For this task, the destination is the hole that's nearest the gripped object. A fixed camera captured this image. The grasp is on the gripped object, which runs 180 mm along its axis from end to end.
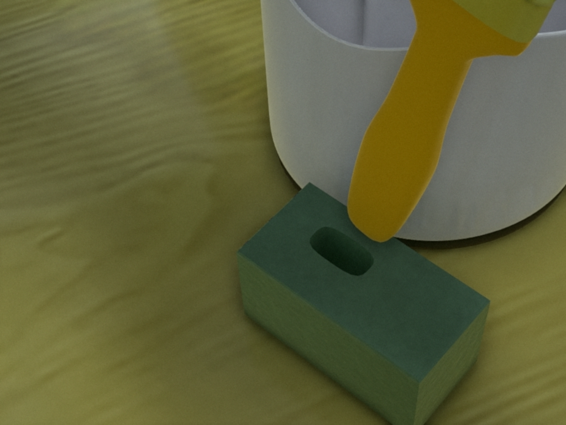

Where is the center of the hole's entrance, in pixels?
[341, 250]

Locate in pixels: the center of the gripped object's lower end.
[367, 229]

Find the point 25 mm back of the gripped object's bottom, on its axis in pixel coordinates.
[383, 190]

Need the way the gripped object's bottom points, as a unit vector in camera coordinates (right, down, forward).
[-0.12, 0.47, 0.87]

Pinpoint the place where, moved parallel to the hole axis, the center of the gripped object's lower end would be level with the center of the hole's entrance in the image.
[367, 242]

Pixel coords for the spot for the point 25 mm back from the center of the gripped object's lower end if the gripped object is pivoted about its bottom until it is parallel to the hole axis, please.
[369, 180]

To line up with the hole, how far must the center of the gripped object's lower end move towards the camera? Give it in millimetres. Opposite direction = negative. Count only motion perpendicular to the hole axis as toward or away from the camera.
3.7

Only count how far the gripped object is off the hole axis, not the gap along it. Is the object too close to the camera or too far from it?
Too far

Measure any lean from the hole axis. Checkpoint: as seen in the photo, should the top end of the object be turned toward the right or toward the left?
left

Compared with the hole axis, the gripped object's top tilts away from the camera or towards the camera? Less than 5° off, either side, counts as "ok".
towards
